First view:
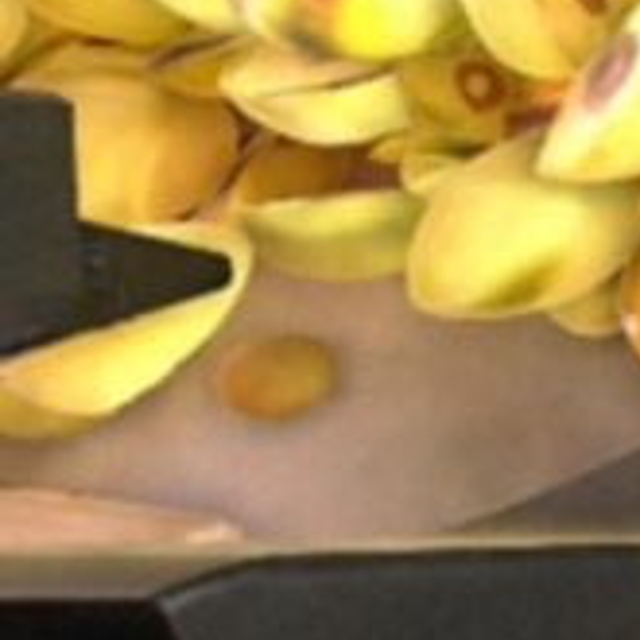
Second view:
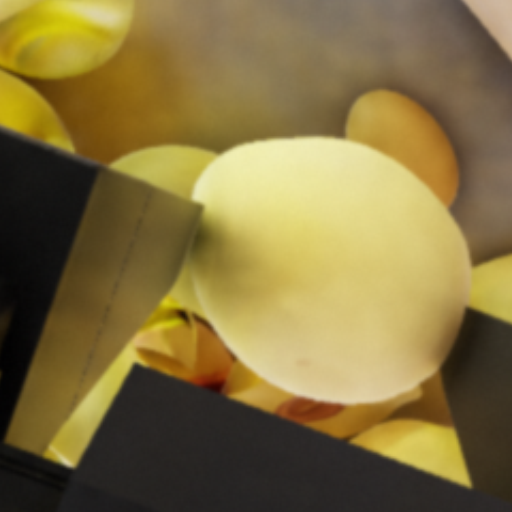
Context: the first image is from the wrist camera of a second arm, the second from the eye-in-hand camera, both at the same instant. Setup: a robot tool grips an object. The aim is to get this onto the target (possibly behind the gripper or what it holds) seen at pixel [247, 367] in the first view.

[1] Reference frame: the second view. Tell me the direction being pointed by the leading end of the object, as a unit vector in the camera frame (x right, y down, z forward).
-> [0.15, -0.54, 0.83]
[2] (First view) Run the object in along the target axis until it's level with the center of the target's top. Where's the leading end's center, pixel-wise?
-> [270, 342]
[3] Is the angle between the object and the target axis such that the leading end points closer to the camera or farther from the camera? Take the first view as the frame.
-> Closer
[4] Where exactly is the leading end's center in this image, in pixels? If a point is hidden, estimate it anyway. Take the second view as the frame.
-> [329, 256]
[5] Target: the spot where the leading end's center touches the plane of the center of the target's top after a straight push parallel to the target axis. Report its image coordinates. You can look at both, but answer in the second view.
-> [364, 185]
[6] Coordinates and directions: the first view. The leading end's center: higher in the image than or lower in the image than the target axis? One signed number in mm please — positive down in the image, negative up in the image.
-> -9
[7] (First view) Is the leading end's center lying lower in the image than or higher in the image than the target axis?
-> Higher
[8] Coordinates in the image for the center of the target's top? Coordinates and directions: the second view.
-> [392, 174]
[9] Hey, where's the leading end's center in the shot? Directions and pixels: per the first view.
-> [160, 315]
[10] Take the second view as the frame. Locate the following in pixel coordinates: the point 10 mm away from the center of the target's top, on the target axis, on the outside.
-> [384, 191]
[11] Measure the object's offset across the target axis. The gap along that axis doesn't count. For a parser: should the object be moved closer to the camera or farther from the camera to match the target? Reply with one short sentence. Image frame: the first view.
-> It should be moved farther from the camera.
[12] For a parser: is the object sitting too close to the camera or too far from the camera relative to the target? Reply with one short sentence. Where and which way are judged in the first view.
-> It is too close to the camera.
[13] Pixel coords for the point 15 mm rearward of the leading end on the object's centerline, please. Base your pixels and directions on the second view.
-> [319, 308]
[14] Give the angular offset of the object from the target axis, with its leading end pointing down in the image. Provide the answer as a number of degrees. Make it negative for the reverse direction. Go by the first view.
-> 0
